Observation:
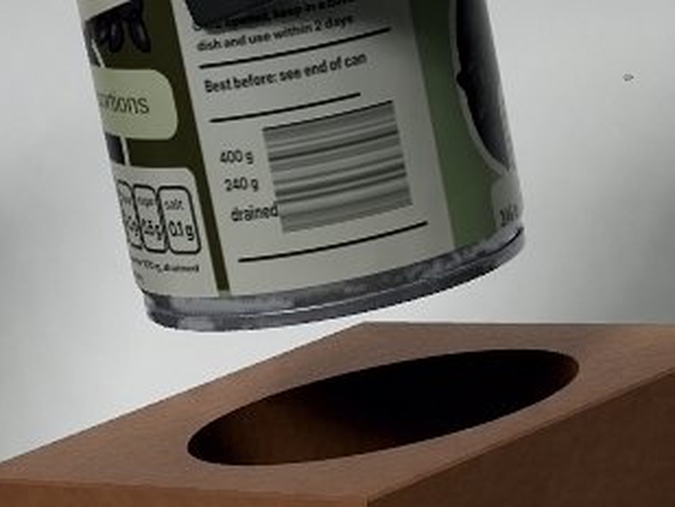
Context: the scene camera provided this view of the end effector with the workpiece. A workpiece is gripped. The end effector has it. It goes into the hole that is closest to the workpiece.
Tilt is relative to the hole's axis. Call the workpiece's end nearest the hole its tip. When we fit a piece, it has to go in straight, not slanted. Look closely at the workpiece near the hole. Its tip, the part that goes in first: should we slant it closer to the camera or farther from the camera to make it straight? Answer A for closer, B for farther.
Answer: A

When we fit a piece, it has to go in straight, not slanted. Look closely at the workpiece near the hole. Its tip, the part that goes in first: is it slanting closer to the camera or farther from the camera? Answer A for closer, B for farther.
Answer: B

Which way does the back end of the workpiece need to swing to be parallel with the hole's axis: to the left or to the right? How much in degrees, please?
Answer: 1° left

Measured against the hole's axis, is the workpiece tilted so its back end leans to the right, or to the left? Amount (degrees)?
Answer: 1° right

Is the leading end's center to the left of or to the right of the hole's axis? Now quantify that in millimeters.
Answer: 3.5 mm left
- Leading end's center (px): (335, 275)
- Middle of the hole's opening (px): (382, 405)
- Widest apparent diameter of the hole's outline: 400 px
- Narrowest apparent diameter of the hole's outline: 83 px
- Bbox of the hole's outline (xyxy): [187, 349, 579, 465]
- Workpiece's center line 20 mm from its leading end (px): (315, 171)
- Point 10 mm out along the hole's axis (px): (371, 353)
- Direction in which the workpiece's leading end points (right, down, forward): [0.19, 0.95, 0.27]
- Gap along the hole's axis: 25.0 mm
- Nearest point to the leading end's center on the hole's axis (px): (355, 275)
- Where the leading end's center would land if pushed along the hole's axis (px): (363, 404)
